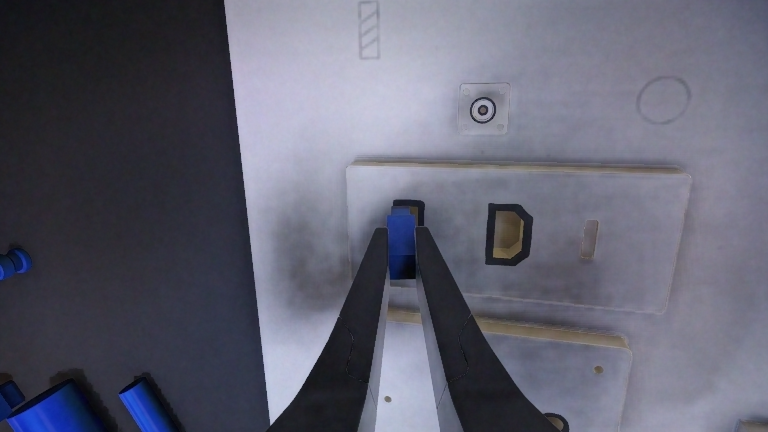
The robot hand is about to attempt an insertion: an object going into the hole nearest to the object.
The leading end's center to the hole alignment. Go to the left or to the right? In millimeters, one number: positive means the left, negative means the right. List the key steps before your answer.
Leading end at (400, 227), hole at (408, 230)
Gap along the axis ≈ 3.3 mm
Pushed straight in, it lands at (402, 224)
Its miss has a component of 6.0 px to the left
Scale that way ≈ 2.55 px/mm
Offset = 6.0 / 2.55 = 2.4 mm
=> -2.4
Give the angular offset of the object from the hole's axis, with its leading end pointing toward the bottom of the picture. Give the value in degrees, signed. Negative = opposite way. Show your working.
Leading end at (400, 227)
20 mm back along its center line: (402, 257)
If it were straight, that would be at (388, 245)
The difference has a component of 12.1 px toward the bottom of the picture
At about 2.79 px/mm, that's 12.1 / 2.79 = 4.3 mm
Its tail end leans asin(4.3 / 20) = 12° that way, so its leading end points toward the top of the picture
=> -12
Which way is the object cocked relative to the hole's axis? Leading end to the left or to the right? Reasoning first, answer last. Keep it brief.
Leading end at (400, 227)
20 mm back along its center line: (402, 257)
If it were straight, that would be at (388, 245)
The difference has a component of 13.1 px to the right
At about 2.93 px/mm, that's 13.1 / 2.93 = 4.5 mm
Its tail end leans asin(4.5 / 20) = 13° that way, so its leading end points to the left
=> Left
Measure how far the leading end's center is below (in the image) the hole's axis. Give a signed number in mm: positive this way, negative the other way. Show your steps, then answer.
Leading end at (400, 227), hole at (408, 230)
Gap along the axis ≈ 3.3 mm
Pushed straight in, it lands at (402, 224)
Its miss has a component of 5.2 px toward the top of the picture
Scale that way ≈ 2.46 px/mm
Offset = 5.2 / 2.46 = 2.1 mm
=> -2.1
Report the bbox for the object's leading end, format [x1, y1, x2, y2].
[391, 205, 409, 248]
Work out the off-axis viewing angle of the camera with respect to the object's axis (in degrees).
30
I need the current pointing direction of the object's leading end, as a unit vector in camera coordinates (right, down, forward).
[0.01, -0.48, 0.88]
